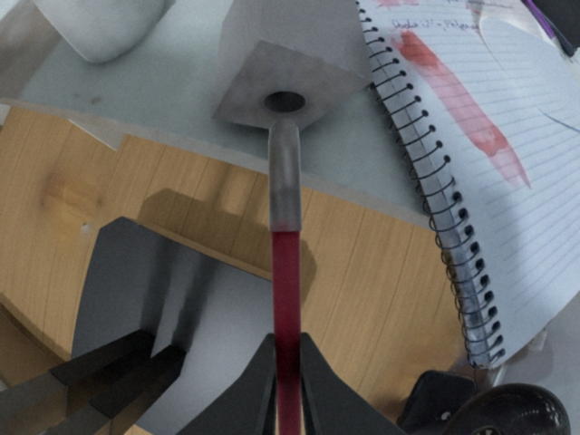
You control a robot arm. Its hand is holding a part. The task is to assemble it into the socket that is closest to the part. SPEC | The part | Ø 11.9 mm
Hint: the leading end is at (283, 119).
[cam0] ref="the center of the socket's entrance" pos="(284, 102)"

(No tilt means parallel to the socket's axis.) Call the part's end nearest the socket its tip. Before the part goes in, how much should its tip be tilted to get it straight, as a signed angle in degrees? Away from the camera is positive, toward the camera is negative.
+8°
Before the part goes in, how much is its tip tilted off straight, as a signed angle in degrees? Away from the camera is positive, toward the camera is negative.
-8°
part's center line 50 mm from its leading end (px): (286, 256)
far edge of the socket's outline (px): (284, 112)
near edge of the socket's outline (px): (284, 91)
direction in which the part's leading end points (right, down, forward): [-0.02, -1.00, -0.01]
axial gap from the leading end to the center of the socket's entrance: 7 mm
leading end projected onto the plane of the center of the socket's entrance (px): (283, 103)
